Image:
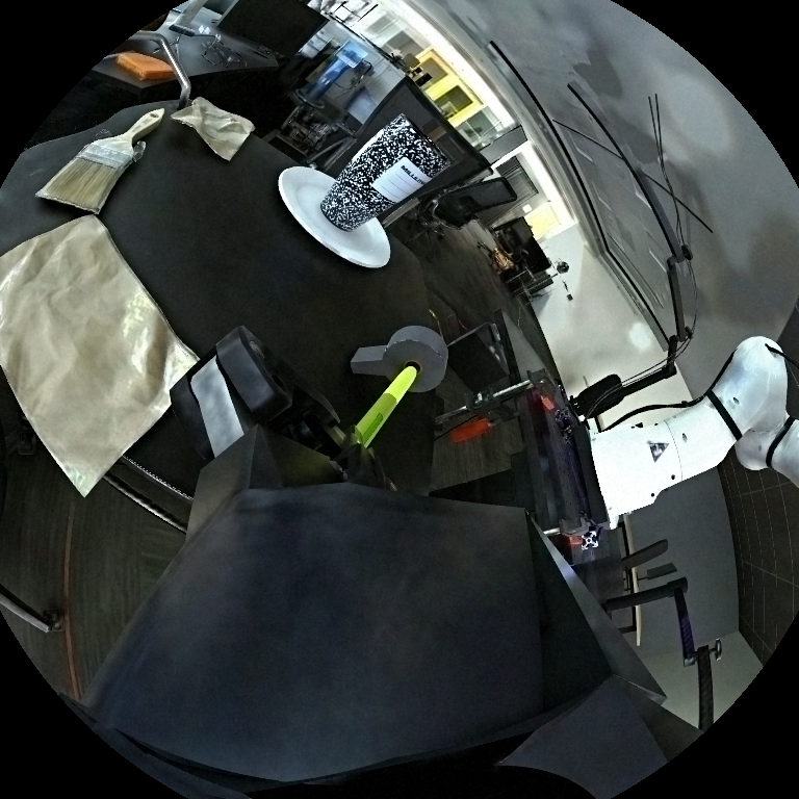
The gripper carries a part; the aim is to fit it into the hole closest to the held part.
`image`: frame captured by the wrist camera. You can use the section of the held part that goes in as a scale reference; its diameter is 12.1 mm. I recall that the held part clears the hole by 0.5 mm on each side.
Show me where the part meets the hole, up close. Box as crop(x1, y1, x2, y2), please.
crop(360, 320, 470, 430)
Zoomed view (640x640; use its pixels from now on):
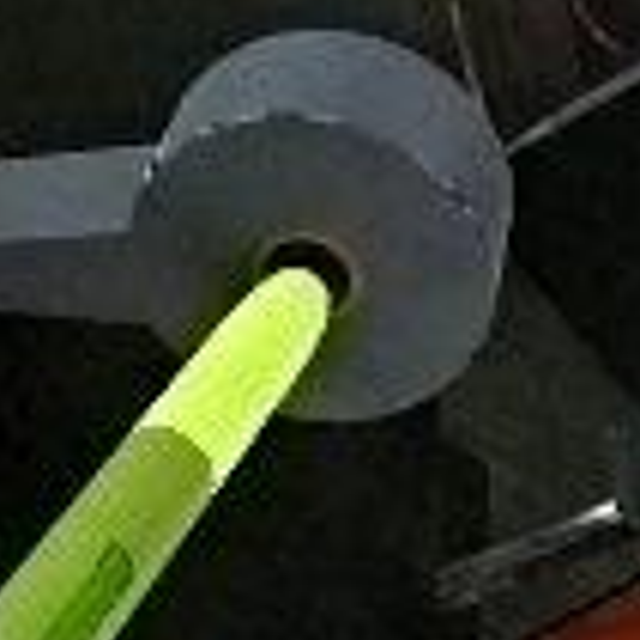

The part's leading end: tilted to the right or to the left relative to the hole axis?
Right

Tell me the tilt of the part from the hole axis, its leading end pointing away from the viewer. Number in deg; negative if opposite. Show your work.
Leading end at (300, 295)
50 mm back along its center line: (169, 467)
If it were straight, that would be at (218, 541)
The difference has a component of 45.9 px toward the viewer
At about 5.84 px/mm, that's 45.9 / 5.84 = 7.9 mm
Its rear end leans asin(7.9 / 50) = 9° that way, so its leading end points away from the viewer
=> 9

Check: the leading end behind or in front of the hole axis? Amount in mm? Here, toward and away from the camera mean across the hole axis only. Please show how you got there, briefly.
Leading end at (300, 295), hole at (306, 278)
Gap along the axis ≈ 3.4 mm
Pushed straight in, it lands at (305, 281)
Its miss has a component of 3.8 px away from the viewer
Scale that way ≈ 5.54 px/mm
Offset = 3.8 / 5.54 = 0.7 mm
=> Behind, 0.7 mm
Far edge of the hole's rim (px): (295, 312)
